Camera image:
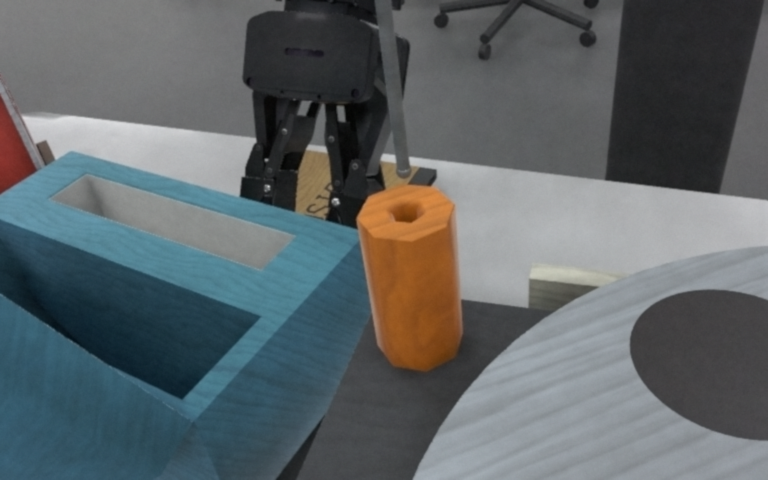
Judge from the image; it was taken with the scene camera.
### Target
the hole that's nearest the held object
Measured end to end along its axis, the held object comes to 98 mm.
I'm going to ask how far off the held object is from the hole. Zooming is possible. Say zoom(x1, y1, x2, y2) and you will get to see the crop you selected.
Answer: zoom(280, 20, 560, 300)
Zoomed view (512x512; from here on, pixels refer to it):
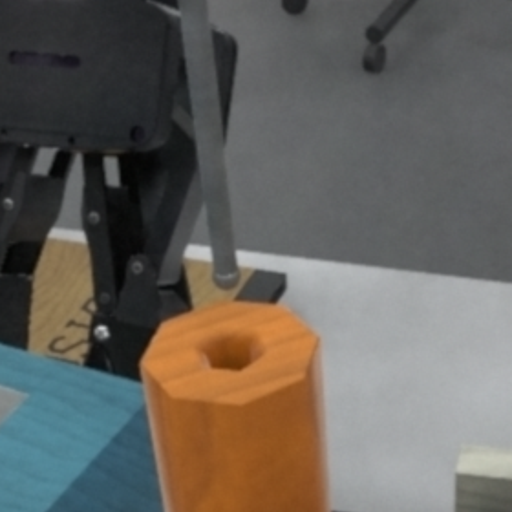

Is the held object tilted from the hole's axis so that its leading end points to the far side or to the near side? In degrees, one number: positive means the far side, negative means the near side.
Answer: 0

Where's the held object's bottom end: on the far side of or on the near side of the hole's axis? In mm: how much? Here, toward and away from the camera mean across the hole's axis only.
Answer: Near side, 4.0 mm

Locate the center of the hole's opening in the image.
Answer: [229, 348]

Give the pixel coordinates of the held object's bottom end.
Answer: [227, 288]

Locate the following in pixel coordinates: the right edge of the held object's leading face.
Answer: [242, 286]

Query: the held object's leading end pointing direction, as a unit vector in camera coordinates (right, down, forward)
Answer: [0.12, 0.78, 0.62]

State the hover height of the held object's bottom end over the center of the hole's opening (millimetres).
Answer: 11.9 mm

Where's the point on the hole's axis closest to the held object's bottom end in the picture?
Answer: [221, 271]

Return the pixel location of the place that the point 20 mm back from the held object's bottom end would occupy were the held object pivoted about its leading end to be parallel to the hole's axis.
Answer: [211, 139]

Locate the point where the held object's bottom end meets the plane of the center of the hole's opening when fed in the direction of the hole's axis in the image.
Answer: [236, 366]

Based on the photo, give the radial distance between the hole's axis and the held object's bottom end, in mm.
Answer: 4.0 mm
